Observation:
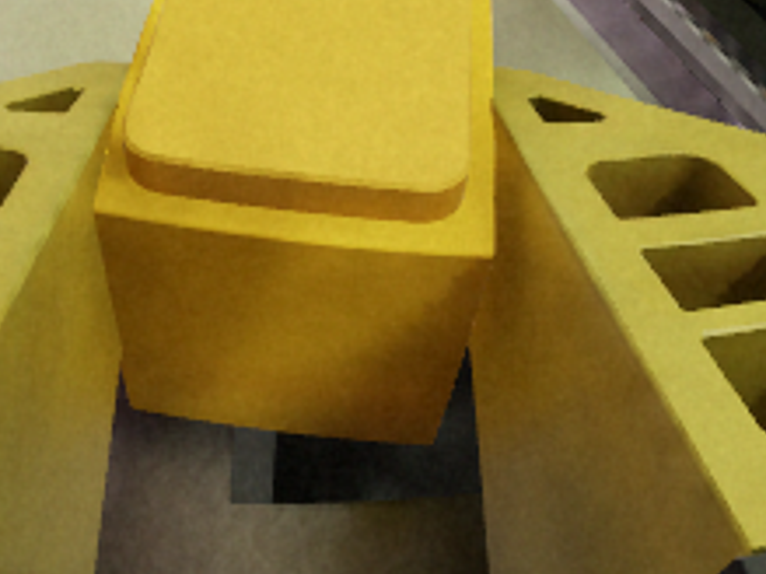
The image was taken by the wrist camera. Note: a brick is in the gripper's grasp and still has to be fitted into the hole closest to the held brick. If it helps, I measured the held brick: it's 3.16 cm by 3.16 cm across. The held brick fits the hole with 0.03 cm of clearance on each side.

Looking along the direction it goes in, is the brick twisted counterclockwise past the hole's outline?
No.

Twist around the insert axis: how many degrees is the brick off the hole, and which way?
6°, clockwise

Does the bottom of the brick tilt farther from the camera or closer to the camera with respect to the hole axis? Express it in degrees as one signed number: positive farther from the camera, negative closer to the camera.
3

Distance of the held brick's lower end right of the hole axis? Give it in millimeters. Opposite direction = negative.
-7.5

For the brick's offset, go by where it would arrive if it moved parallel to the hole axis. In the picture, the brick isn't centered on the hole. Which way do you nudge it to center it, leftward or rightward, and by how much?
Rightward, 7.5 mm

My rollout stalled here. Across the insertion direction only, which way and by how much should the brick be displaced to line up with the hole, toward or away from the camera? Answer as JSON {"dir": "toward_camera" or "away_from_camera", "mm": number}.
{"dir": "toward_camera", "mm": 8.7}

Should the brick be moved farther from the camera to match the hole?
No

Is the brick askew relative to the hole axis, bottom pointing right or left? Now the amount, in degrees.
9 degrees left

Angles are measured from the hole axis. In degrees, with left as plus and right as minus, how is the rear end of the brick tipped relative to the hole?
-9°

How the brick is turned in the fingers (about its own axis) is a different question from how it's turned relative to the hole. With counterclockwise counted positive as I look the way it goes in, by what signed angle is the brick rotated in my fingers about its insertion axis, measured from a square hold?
-7°

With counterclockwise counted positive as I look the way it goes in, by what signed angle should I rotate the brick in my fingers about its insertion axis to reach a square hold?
7°

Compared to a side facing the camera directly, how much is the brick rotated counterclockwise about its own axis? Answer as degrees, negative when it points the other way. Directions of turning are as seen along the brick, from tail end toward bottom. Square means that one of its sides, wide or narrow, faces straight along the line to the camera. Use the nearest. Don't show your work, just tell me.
-5
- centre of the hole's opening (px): (384, 369)
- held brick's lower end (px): (299, 308)
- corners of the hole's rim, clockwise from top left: (247, 261), (516, 239), (548, 484), (228, 504)
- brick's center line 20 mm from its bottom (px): (304, 210)
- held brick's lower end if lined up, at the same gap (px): (382, 356)
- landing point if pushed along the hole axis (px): (303, 321)
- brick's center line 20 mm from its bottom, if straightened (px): (270, 207)
